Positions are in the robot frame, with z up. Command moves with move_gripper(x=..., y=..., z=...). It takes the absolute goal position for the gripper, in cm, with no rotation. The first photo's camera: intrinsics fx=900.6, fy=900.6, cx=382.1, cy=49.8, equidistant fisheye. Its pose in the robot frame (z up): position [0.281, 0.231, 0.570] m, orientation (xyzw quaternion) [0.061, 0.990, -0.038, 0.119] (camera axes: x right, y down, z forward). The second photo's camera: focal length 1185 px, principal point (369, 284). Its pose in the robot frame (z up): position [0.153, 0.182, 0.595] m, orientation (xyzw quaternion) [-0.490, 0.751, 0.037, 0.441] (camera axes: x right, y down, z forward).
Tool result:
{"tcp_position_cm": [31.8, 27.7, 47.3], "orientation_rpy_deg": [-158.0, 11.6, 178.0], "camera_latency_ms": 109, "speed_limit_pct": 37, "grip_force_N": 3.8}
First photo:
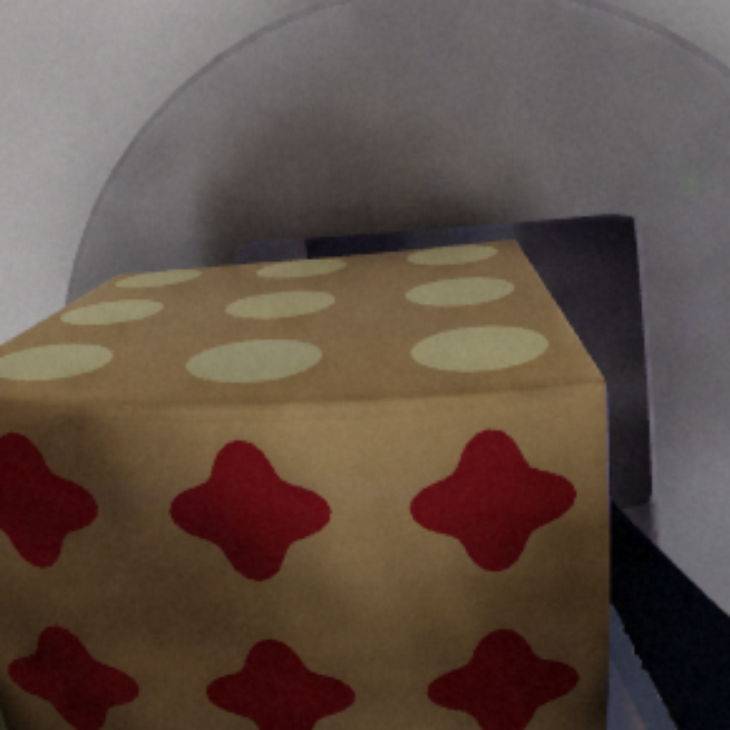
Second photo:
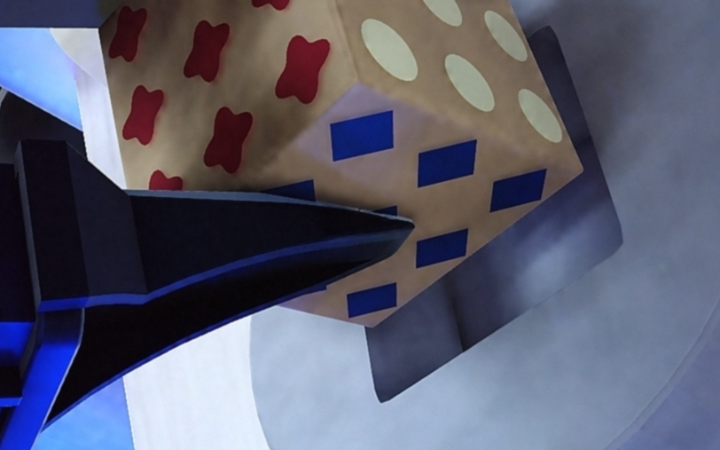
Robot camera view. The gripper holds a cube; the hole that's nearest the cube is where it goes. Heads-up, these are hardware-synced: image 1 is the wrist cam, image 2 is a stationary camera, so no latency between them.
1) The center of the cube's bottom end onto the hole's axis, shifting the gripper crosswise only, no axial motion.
move_gripper(x=30.3, y=27.7, z=47.3)
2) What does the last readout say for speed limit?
37%
